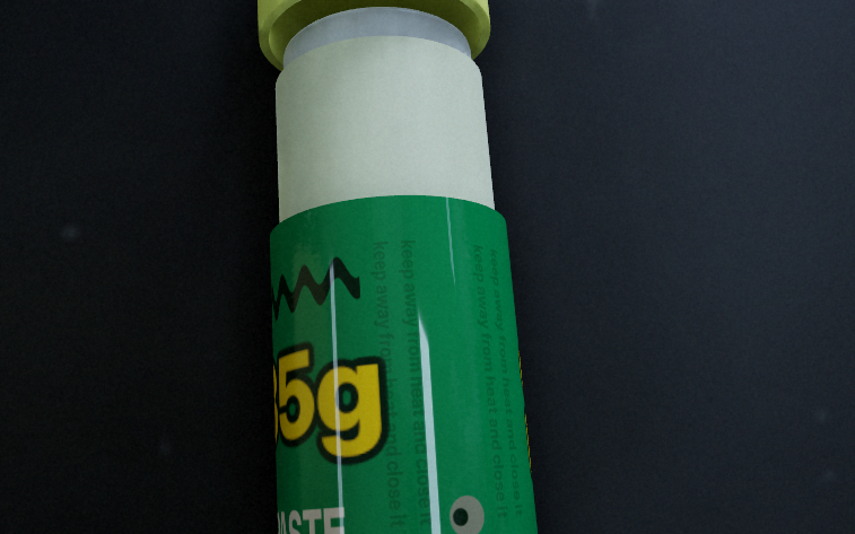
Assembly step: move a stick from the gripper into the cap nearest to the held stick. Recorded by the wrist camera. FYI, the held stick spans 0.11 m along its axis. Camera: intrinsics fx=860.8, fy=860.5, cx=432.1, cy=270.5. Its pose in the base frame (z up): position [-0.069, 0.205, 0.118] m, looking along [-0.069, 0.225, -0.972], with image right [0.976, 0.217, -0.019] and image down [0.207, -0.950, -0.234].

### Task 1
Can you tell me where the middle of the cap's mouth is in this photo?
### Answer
[375, 41]
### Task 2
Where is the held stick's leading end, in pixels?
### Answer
[377, 55]
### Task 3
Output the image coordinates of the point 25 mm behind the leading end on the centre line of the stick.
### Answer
[388, 234]
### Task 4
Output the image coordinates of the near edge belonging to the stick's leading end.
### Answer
[373, 3]
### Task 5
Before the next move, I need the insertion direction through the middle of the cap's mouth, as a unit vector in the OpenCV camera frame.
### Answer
[-0.08, -0.97, 0.23]
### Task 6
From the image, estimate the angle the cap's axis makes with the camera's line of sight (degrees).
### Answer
61.5 degrees
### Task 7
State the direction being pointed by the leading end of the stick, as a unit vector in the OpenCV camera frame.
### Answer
[-0.07, -0.96, 0.25]
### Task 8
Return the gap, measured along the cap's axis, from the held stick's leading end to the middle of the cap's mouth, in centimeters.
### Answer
0.1 cm
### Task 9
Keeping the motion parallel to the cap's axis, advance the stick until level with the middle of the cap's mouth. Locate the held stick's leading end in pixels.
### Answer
[376, 49]
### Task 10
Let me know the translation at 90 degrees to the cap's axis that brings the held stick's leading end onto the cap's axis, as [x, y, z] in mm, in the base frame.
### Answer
[0.0, 0.0, 2.0]
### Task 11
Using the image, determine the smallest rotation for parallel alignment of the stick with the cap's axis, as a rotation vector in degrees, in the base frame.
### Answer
[1, 0, 0]
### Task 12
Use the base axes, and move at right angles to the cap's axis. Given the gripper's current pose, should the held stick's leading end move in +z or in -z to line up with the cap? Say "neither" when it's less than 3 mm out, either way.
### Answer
neither
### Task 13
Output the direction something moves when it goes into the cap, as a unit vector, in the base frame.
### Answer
[-0.29, 0.96, 0.00]
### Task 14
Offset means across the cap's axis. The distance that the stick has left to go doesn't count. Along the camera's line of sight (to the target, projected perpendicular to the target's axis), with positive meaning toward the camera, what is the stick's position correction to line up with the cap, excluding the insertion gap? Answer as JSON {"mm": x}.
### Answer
{"mm": 2}
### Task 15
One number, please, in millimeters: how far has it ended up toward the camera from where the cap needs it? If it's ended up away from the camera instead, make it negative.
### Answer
-2 mm
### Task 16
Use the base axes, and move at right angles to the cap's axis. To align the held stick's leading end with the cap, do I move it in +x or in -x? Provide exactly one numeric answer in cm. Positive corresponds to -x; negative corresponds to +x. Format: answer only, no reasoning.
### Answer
0.0
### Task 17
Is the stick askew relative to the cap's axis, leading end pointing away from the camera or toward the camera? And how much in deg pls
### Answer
Away, 1.4 degrees
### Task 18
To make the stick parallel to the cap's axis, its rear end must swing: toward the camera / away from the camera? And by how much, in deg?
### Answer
Away, 1.4 degrees
